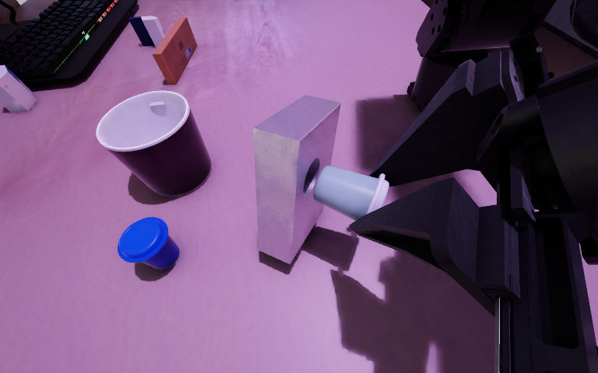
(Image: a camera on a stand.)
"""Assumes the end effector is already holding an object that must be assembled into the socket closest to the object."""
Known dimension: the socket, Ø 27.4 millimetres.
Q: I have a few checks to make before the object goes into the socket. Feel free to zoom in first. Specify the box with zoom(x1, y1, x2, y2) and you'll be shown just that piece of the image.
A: zoom(300, 120, 420, 240)
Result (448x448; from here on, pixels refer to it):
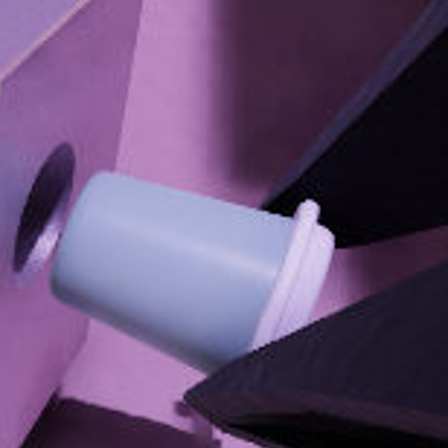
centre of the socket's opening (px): (45, 214)
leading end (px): (73, 233)
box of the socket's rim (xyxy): [13, 142, 74, 285]
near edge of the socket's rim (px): (24, 207)
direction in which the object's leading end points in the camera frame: [-0.91, -0.35, 0.23]
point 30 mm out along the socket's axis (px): (205, 266)
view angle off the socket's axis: 74.1°
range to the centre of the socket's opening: 17.5 cm
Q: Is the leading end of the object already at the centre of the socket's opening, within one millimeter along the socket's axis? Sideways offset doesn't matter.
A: no
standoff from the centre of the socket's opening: 6.3 mm
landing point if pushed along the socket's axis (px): (41, 222)
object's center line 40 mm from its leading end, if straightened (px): (296, 306)
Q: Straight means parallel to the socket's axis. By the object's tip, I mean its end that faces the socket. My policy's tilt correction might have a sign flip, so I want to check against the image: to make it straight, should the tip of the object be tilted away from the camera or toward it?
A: The tip should be tilted away from the camera.
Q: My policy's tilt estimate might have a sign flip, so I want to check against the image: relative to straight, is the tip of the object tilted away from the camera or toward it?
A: The tip is tilted toward the camera.
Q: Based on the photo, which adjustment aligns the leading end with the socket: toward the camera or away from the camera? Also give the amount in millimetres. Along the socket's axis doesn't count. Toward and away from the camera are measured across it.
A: away, 0.7 mm
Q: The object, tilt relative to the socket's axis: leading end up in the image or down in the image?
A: up
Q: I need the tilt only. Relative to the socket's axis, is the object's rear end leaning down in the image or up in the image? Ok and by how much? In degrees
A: down, 2.3°
